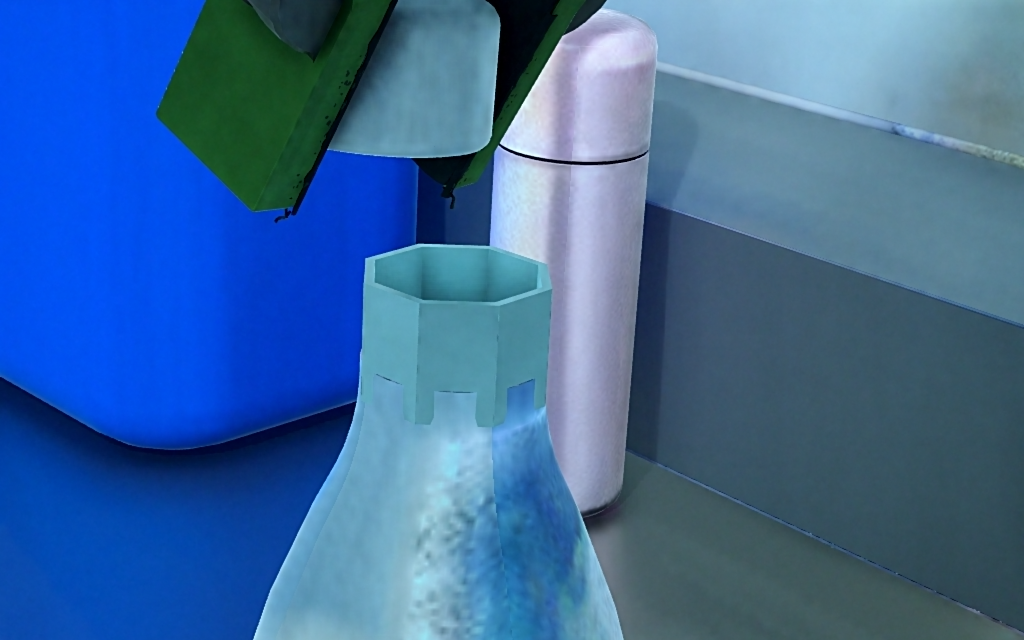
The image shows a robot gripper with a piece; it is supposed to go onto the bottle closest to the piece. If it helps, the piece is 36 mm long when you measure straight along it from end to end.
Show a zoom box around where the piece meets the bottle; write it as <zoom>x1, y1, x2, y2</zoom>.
<zoom>30, 0, 560, 530</zoom>
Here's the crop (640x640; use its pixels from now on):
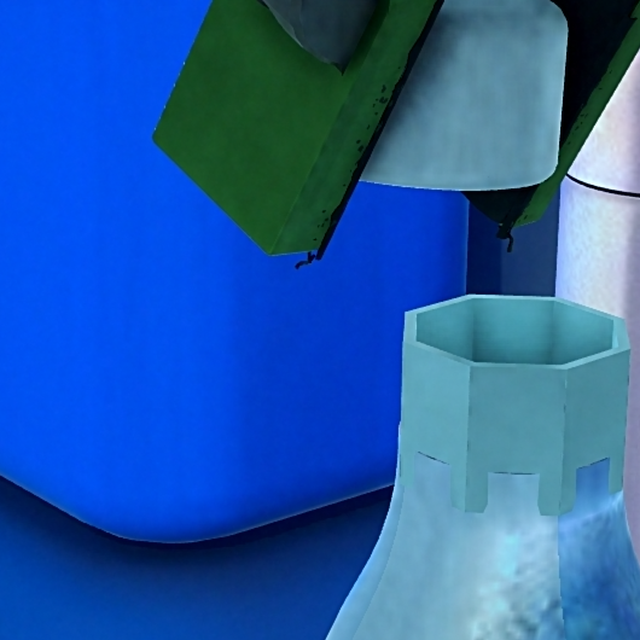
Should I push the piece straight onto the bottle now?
No. Tilt the piece's top 3 degrees to the left and 5 degrees nearer to the camera, pivoting on its lower end. Move the piece 13 mm to the right and 5 mm nearer to the camera. Then push it straight on.
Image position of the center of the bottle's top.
(516, 329)
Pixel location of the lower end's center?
(412, 164)
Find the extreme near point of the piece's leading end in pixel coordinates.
(408, 190)
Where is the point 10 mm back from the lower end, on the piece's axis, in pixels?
(419, 82)
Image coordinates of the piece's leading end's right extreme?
(554, 177)
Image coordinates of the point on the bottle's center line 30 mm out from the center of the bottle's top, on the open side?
(527, 88)
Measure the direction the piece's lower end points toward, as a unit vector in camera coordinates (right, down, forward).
[-0.10, 0.96, 0.26]
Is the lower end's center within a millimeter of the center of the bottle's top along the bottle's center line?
No
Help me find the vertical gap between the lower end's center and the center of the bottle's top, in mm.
19
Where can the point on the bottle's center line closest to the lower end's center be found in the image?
(523, 180)
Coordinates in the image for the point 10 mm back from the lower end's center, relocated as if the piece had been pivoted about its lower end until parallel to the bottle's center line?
(414, 83)
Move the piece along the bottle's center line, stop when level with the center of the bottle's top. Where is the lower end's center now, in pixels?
(408, 311)
